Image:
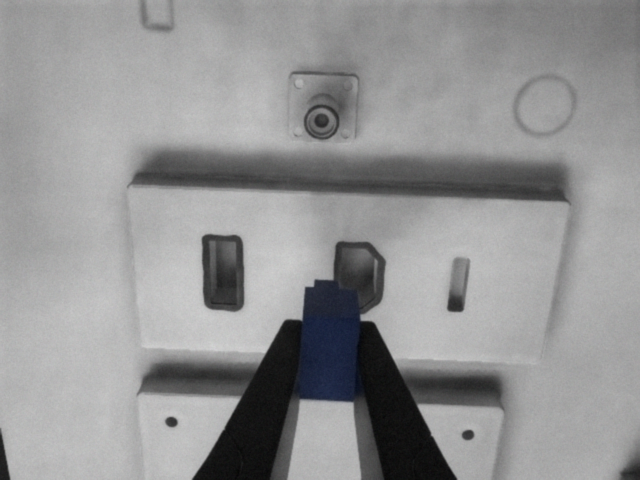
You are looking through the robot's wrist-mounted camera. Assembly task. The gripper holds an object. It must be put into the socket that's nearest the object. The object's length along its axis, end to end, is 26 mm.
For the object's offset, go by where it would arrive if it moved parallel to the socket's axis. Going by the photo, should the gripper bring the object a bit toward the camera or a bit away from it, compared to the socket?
A bit toward the camera, 1.9 mm.

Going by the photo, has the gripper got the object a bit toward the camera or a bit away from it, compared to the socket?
A bit away from the camera, 1.9 mm.

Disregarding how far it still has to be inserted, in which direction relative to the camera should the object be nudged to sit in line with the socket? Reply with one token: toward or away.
toward

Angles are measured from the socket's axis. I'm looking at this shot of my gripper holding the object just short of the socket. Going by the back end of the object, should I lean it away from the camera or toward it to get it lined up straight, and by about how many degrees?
Away from the camera, 4°

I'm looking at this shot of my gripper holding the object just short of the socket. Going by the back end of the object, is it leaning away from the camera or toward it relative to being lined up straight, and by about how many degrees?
Toward the camera, 4°

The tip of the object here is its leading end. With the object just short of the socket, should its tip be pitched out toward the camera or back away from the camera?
Out toward the camera

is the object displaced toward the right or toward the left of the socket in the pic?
toward the left

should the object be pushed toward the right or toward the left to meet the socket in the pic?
toward the right
